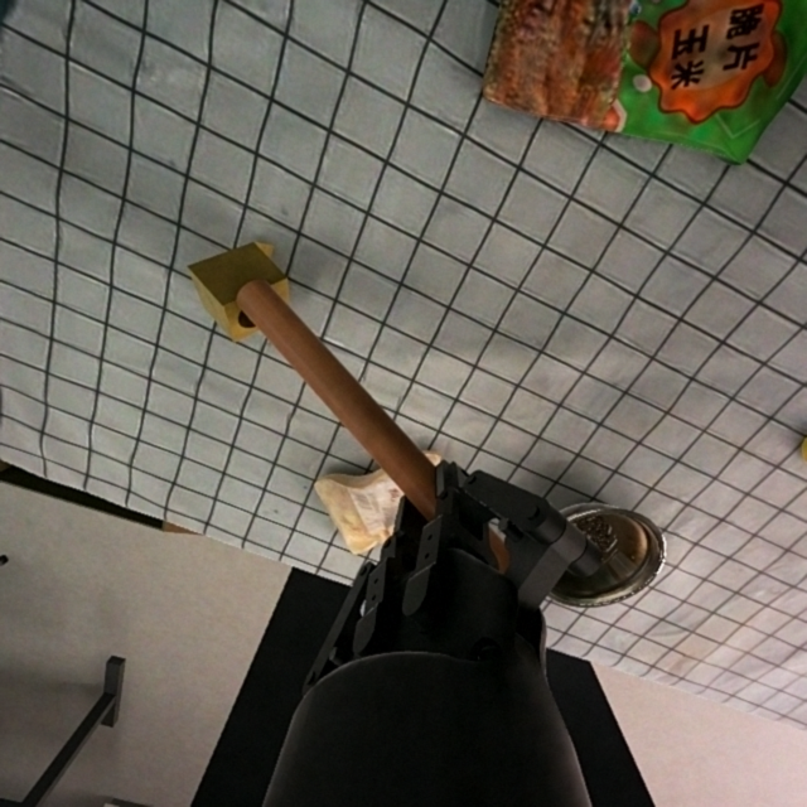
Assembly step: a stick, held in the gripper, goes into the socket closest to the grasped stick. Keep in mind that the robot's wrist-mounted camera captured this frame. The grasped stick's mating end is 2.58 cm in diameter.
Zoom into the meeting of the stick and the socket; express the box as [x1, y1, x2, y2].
[190, 220, 350, 380]
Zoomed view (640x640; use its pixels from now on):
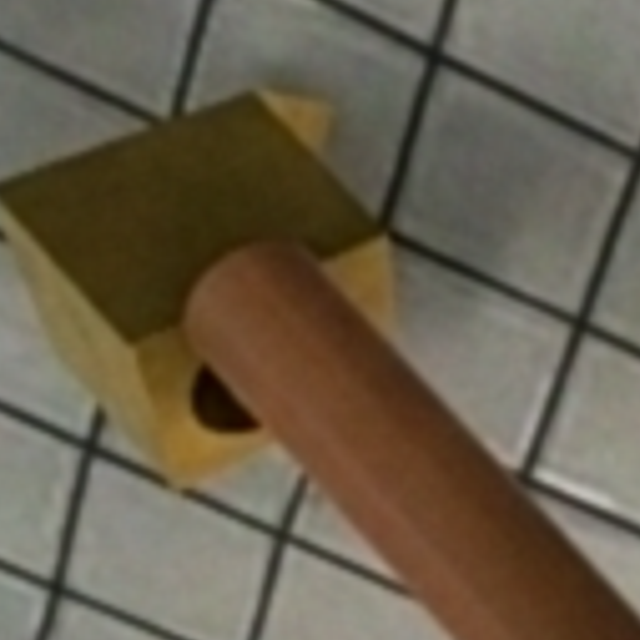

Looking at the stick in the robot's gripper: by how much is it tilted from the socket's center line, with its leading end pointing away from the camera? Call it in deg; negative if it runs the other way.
0

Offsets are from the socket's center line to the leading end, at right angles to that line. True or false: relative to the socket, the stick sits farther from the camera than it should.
False

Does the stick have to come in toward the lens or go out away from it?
out
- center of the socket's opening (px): (260, 377)
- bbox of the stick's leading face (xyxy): [182, 238, 317, 357]
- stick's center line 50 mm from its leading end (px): (432, 500)
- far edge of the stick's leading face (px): (283, 336)
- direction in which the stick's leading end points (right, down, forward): [-0.67, -0.72, 0.15]
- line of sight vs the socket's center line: 55°
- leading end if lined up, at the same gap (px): (260, 377)
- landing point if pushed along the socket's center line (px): (252, 300)
